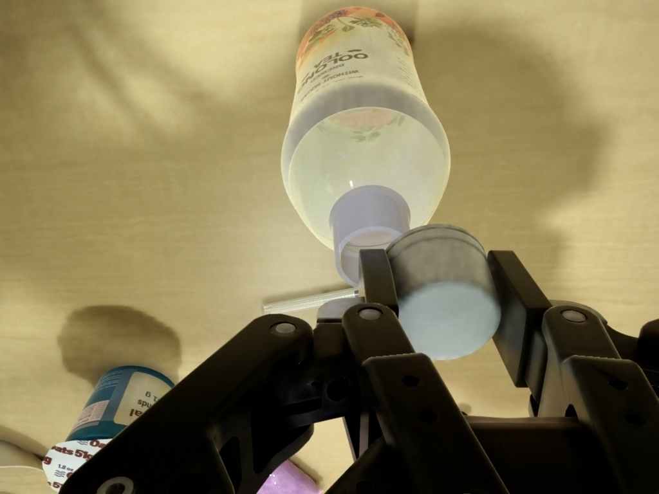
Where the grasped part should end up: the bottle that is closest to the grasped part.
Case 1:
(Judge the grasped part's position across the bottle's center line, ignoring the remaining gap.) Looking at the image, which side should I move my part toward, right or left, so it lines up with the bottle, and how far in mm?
Left, 16 mm
